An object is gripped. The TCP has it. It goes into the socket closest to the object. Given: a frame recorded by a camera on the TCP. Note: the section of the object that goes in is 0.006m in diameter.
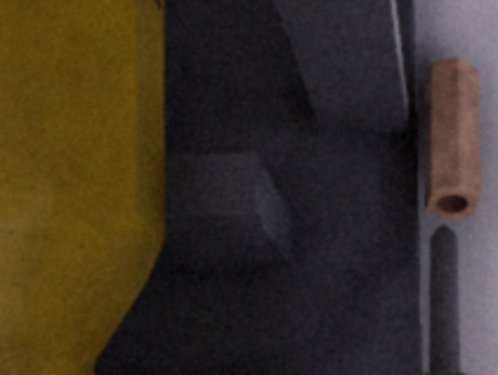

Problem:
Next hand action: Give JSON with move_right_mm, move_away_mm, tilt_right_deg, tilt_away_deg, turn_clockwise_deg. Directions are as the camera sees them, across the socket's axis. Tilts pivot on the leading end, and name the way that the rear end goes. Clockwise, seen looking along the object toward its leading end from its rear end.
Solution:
{"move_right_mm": 1.9, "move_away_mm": -1.9, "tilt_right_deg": 0, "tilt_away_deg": 21, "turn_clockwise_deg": 0}
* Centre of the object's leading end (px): (444, 229)
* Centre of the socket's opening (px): (452, 204)
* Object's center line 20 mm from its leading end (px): (444, 291)
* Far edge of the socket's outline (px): (452, 212)
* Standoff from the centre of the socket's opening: 5 mm
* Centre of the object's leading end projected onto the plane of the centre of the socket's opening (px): (443, 209)
